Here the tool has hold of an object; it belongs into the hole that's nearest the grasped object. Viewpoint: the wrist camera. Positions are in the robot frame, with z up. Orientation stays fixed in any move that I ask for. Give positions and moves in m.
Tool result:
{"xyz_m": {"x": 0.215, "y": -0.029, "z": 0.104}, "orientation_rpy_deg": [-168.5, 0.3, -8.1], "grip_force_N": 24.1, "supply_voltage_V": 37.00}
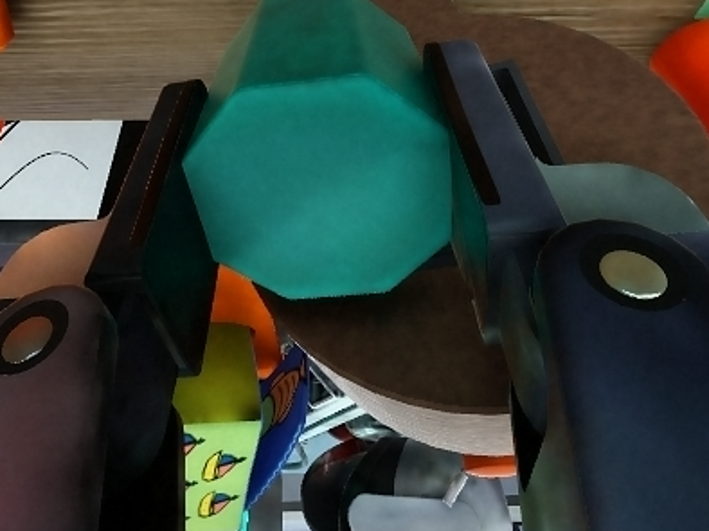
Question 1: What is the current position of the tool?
{"x": 0.215, "y": -0.029, "z": 0.104}

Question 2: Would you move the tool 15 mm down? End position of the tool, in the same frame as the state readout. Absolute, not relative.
{"x": 0.215, "y": -0.029, "z": 0.089}
